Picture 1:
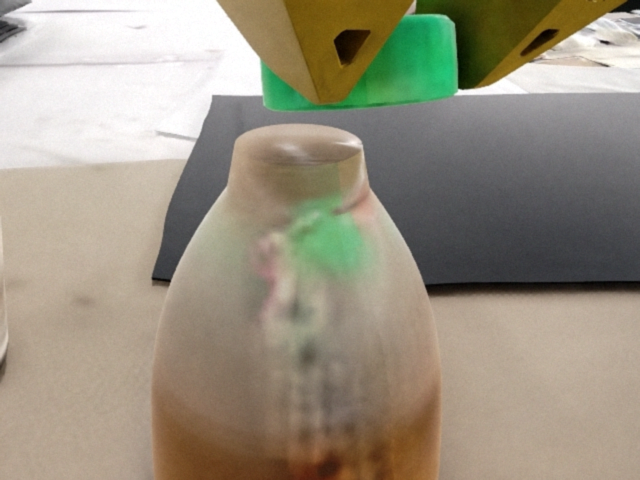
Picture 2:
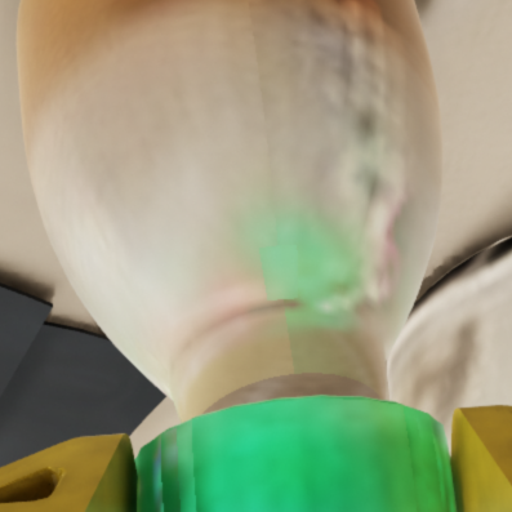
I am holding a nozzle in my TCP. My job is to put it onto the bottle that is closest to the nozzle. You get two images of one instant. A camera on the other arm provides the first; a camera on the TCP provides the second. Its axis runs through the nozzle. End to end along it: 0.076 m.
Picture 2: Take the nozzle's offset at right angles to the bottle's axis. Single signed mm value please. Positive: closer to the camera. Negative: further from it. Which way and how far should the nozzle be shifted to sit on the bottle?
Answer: -14.7

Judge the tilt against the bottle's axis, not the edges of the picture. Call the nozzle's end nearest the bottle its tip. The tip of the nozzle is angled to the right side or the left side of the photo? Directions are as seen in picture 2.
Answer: It is angled to the right side.

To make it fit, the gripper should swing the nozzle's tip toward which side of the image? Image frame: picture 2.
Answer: Left

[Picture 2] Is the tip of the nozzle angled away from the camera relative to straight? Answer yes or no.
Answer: no
